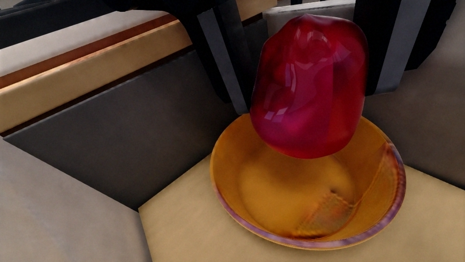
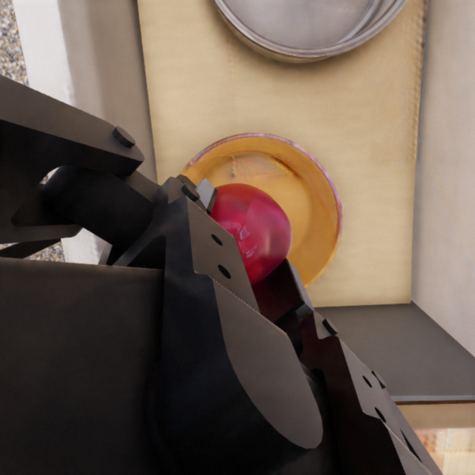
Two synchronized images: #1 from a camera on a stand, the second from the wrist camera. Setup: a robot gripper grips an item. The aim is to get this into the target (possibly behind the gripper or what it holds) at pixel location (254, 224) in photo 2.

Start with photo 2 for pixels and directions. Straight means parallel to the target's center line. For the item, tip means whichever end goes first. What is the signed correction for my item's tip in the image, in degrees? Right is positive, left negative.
-5°

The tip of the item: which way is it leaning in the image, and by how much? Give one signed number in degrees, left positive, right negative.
-5°

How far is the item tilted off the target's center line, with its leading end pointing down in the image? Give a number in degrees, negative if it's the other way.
0

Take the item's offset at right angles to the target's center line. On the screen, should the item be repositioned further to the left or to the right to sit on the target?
It should be repositioned further to the right.

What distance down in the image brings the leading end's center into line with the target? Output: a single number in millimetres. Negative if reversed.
-0.7
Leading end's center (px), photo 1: (298, 124)
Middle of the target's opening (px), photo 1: (288, 147)
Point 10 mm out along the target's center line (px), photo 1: (287, 133)
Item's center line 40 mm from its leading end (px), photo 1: (309, 22)
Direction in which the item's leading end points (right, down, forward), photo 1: [0.19, 0.75, 0.63]
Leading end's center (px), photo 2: (236, 230)
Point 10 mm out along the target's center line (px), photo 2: (254, 229)
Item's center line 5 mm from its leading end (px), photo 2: (234, 233)
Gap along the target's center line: 9.9 mm
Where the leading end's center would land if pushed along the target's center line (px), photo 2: (237, 225)
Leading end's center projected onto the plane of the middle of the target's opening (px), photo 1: (298, 138)

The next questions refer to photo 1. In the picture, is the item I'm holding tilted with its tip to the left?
Yes

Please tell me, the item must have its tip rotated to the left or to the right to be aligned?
To the right.
